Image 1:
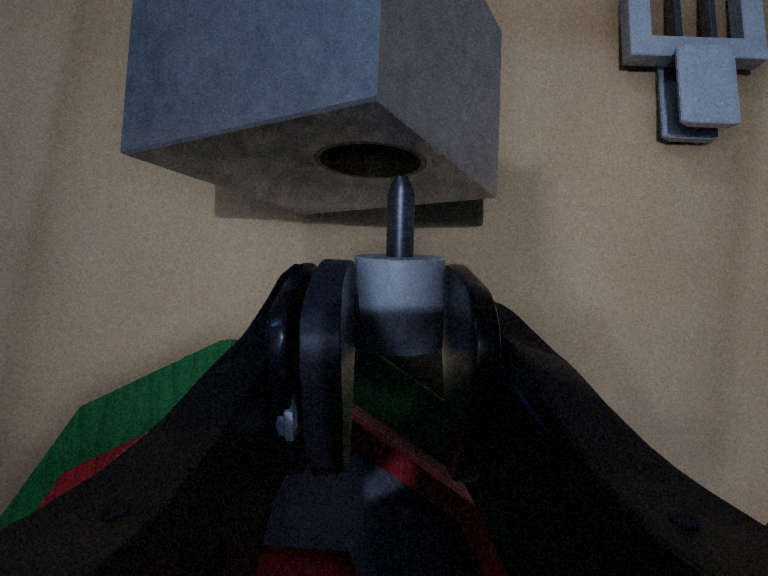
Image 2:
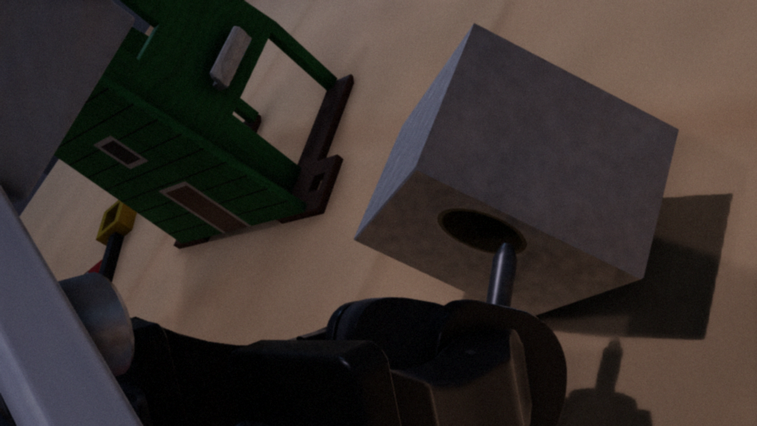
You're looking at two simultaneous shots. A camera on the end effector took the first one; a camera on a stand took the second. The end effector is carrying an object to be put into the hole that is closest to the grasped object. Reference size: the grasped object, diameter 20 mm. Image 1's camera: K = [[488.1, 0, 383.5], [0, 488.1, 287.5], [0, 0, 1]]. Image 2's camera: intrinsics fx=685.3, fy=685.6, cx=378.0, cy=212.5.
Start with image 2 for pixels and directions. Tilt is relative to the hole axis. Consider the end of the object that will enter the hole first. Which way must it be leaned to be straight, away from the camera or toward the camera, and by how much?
Away from the camera, 7.6°

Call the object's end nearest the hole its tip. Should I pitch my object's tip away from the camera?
Yes.

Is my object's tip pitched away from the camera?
No.

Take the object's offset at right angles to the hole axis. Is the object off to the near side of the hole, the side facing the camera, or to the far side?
near

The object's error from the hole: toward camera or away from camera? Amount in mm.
Toward camera, 2.1 mm.

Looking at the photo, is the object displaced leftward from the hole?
No

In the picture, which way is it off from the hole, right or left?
right

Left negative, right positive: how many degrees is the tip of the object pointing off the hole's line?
-9.0°
